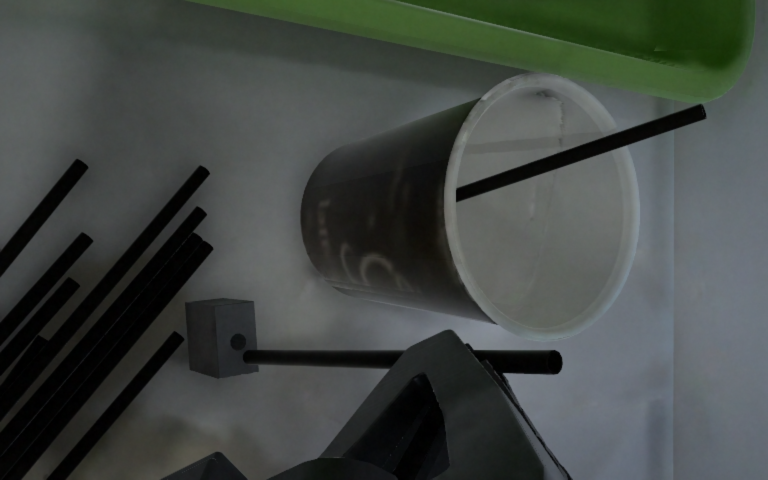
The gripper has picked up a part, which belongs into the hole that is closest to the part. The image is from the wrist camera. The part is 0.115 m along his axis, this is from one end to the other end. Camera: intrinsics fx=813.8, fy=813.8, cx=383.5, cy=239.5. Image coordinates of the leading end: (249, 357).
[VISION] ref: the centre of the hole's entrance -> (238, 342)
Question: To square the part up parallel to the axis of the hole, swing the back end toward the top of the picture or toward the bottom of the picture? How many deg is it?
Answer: 6 degrees down
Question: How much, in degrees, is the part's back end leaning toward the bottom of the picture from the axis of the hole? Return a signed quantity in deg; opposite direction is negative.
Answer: -6
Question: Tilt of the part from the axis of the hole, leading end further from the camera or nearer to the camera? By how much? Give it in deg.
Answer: 1 degree nearer
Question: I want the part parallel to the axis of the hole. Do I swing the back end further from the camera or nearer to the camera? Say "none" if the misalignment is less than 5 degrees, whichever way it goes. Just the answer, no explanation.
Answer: none
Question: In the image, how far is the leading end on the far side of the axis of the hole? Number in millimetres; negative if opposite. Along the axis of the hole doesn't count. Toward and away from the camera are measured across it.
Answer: 4.4
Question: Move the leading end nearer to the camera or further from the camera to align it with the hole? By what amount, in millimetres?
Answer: 4.4 mm nearer
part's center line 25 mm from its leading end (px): (293, 357)
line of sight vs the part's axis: 27 degrees
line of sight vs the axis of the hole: 25 degrees
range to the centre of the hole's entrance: 23.7 cm
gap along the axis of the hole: 0.3 mm
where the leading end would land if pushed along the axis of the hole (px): (249, 357)
